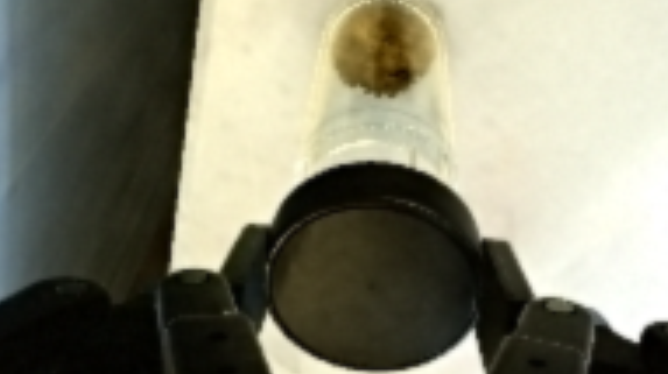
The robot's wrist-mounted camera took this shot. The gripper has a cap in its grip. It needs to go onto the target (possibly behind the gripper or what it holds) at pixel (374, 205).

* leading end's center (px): (374, 250)
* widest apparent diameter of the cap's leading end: 213 px
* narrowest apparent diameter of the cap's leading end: 169 px
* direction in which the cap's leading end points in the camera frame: [0.04, -0.45, 0.89]
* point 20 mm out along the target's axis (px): (370, 253)
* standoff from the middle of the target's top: 31.7 mm
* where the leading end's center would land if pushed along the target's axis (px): (380, 172)
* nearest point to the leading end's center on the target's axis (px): (367, 286)
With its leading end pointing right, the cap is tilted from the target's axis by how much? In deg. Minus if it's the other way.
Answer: 0
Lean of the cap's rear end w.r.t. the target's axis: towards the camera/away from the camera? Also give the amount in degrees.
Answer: towards, 3°
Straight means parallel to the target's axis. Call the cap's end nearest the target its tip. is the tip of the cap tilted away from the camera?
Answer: yes
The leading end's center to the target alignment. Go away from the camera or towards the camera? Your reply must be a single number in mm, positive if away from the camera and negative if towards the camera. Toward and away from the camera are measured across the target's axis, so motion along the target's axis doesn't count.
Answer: 11.4
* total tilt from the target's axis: 3°
